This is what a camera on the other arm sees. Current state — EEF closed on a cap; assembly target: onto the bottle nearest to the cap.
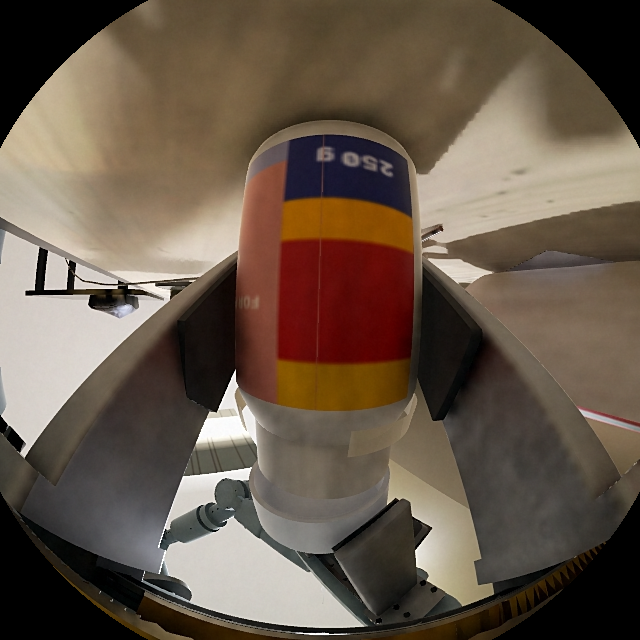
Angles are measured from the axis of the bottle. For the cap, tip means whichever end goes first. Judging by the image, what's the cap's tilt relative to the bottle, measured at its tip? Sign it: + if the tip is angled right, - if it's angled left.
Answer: -5°
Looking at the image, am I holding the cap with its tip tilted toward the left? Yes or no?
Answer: Yes
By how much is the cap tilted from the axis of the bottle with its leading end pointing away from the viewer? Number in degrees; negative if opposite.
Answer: -3
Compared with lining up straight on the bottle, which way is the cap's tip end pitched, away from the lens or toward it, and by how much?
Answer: Toward the lens, 3°
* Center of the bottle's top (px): (323,457)
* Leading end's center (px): (318,471)
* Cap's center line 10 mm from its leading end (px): (320,489)
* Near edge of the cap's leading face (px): (316,523)
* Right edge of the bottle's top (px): (387,456)
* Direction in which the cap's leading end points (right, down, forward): [-0.06, -0.99, -0.08]
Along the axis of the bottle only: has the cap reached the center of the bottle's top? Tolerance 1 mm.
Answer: No
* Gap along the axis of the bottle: 7.0 mm
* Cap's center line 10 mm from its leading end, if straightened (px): (317,490)
